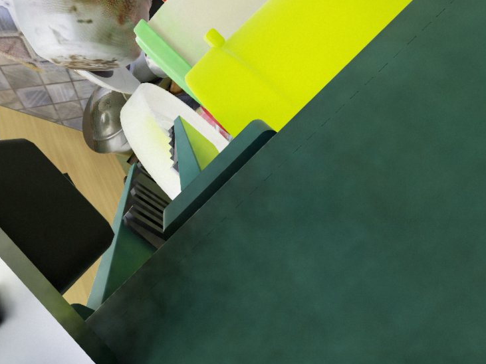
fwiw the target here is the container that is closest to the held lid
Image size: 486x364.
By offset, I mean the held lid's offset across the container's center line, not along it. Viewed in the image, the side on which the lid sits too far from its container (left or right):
Left

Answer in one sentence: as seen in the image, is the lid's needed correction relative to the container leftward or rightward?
Its needed correction is rightward.

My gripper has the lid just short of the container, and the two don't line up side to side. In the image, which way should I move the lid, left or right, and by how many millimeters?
Right, 15.9 mm
